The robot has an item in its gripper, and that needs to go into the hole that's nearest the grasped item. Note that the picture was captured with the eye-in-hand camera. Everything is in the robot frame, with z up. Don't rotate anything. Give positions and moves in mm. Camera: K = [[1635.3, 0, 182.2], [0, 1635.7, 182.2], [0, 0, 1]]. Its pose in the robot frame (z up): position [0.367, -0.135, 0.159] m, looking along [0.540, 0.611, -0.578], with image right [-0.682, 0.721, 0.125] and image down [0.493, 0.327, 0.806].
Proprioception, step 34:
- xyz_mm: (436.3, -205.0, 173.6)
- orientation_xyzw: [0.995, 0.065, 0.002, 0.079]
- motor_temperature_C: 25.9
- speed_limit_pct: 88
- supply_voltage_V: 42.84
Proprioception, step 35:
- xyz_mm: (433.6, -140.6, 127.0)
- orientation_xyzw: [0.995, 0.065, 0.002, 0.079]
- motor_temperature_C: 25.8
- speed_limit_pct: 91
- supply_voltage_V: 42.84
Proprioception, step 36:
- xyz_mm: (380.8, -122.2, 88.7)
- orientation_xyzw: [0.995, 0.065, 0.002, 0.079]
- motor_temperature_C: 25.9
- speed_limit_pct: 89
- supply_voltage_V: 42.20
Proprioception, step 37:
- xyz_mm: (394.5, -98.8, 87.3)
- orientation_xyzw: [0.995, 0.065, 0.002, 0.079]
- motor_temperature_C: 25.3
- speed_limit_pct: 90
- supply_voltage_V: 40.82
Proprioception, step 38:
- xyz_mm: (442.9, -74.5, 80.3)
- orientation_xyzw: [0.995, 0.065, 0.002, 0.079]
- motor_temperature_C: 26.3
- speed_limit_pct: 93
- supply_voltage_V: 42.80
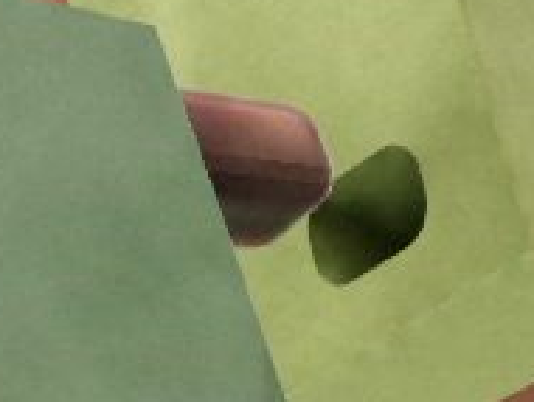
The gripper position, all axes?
(442.9, -74.5, 80.3)
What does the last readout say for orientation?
[0.995, 0.065, 0.002, 0.079]
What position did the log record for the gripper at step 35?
(433.6, -140.6, 127.0)
